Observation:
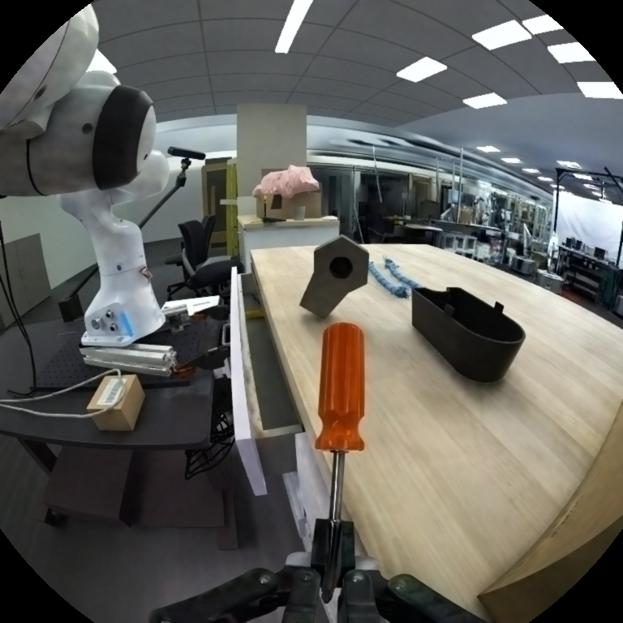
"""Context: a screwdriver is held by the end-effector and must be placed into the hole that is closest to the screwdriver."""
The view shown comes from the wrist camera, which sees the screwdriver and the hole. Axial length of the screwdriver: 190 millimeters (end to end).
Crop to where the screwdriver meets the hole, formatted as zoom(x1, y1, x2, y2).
zoom(170, 190, 440, 460)
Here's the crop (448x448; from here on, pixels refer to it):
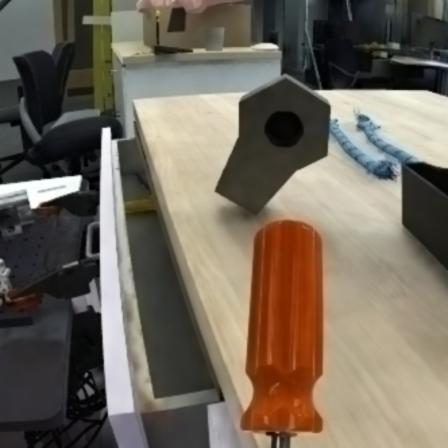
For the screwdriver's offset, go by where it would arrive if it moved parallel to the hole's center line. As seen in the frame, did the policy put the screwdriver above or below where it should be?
Above
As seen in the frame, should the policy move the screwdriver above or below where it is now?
Below
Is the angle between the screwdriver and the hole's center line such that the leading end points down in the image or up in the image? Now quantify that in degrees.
Up, 32°
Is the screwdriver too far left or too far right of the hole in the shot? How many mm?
Right, 2.3 mm
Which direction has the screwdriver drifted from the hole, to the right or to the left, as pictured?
It has drifted to the right.
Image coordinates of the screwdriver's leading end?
(288, 232)
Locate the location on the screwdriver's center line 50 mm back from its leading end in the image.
(285, 343)
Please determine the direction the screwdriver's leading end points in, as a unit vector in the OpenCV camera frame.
[0.08, -0.83, 0.56]
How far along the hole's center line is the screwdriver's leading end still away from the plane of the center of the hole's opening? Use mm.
Unclear from nearly end-on: probably 183 to 221 mm. A look from the side would help.
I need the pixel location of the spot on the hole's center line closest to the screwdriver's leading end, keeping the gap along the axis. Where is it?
(282, 239)
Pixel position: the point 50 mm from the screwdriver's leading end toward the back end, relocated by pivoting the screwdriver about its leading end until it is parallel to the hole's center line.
(287, 301)
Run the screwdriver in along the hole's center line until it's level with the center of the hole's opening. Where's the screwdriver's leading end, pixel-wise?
(286, 125)
